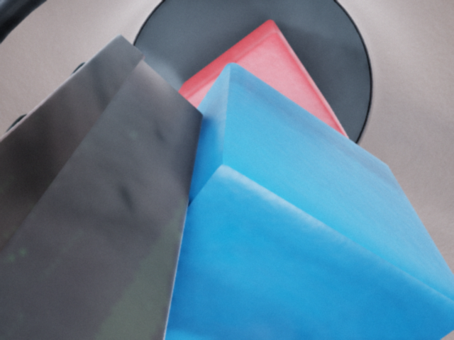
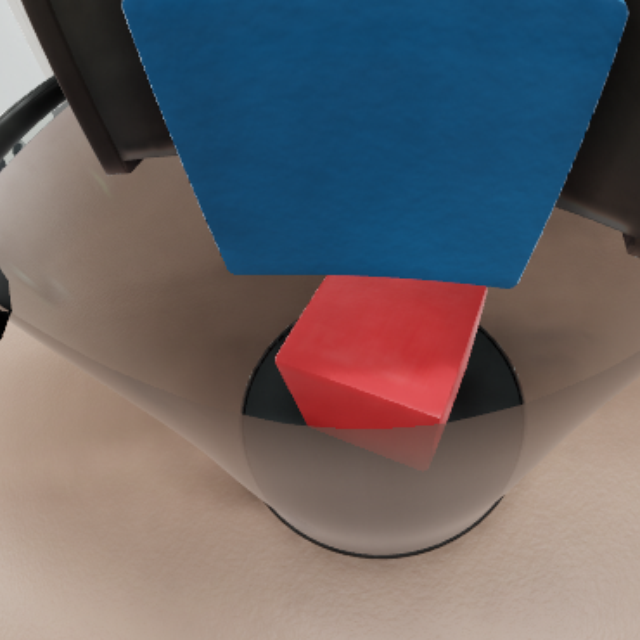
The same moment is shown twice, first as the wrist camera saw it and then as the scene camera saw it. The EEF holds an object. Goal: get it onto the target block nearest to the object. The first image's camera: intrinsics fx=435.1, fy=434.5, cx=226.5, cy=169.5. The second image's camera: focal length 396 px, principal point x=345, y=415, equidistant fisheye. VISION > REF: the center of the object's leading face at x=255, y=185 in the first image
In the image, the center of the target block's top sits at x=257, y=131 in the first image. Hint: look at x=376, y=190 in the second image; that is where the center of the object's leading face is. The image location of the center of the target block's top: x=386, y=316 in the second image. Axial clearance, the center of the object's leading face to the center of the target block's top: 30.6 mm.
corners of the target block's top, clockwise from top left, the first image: x=160, y=115, x=276, y=29, x=354, y=146, x=241, y=215
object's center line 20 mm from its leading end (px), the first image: x=258, y=256
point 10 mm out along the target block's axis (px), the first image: x=258, y=145
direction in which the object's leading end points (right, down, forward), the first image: [0.03, -0.49, 0.87]
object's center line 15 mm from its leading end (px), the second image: x=377, y=97
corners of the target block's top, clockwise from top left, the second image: x=344, y=244, x=490, y=283, x=442, y=421, x=270, y=359
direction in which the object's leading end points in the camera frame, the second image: [0.04, 0.34, 0.94]
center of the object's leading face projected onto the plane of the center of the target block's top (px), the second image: x=384, y=319
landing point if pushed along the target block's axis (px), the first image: x=254, y=132
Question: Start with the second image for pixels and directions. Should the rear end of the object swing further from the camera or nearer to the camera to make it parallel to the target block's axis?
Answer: further
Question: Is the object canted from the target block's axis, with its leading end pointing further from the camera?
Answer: yes
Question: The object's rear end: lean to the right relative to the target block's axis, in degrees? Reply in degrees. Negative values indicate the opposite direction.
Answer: +4
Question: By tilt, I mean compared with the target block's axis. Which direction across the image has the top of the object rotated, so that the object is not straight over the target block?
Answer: Right
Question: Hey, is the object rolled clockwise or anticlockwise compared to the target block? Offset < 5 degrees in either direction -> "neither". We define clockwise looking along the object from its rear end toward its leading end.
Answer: anticlockwise
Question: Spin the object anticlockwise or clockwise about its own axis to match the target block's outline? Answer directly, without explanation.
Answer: clockwise
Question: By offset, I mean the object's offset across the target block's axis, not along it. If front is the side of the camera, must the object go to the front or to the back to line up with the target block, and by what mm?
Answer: To the back, 0.6 mm.
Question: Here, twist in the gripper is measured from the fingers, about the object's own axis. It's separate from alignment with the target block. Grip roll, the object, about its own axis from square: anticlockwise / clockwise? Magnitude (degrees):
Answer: 11 degrees anticlockwise
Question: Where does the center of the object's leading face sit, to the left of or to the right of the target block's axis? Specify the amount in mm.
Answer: 0.4 mm left
